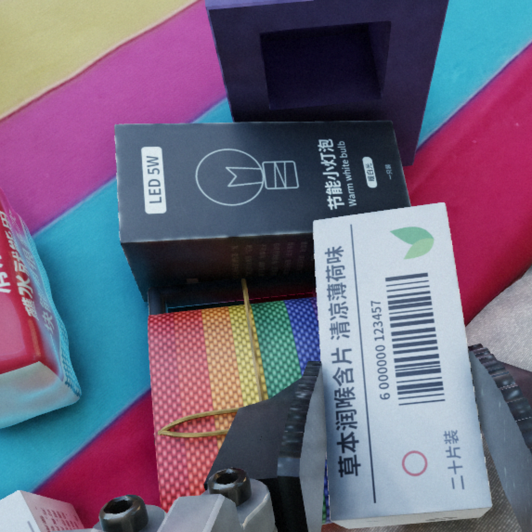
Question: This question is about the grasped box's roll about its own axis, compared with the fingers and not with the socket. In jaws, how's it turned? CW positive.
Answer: -3°
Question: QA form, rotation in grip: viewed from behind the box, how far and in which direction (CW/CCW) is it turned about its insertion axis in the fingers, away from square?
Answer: 3° CCW
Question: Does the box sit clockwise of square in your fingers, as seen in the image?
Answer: No
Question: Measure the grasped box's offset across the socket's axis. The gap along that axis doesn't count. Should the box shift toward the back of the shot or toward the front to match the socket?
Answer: Toward the front
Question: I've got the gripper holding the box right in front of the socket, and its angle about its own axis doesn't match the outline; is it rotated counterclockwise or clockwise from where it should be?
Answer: It's rotated 9° counterclockwise from where it should be.
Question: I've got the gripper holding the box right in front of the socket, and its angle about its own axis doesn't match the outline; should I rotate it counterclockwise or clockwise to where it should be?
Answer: Rotate it 9° clockwise.
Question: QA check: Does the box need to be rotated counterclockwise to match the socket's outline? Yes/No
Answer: No
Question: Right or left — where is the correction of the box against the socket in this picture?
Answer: Left
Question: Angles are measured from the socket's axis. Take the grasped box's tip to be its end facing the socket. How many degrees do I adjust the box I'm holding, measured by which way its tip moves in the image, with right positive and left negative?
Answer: -4°
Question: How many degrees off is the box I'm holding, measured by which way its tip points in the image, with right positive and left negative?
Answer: 4°
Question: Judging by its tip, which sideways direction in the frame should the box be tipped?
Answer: Left
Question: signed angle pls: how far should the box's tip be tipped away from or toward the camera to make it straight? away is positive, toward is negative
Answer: -4°
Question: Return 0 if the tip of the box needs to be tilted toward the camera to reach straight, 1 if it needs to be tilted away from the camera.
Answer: 0
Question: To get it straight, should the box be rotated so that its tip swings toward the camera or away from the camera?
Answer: Toward the camera
